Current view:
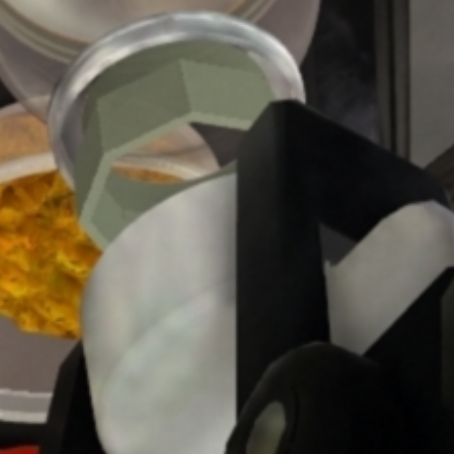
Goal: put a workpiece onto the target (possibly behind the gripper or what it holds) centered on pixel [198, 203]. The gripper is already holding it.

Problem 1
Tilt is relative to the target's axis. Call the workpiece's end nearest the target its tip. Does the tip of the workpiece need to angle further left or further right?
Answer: Further right
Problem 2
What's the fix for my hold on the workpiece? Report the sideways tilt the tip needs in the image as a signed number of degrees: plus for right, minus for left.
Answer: 4°
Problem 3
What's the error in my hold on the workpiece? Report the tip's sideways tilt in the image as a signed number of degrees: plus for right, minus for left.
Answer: -4°
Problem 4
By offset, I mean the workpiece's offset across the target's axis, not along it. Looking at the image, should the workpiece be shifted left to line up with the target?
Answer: Yes
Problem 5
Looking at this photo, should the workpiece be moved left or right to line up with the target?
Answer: It should be moved left.
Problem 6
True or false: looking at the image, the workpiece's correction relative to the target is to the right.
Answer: False
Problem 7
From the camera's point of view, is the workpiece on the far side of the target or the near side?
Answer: The near side
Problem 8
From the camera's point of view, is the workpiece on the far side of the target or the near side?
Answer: The near side
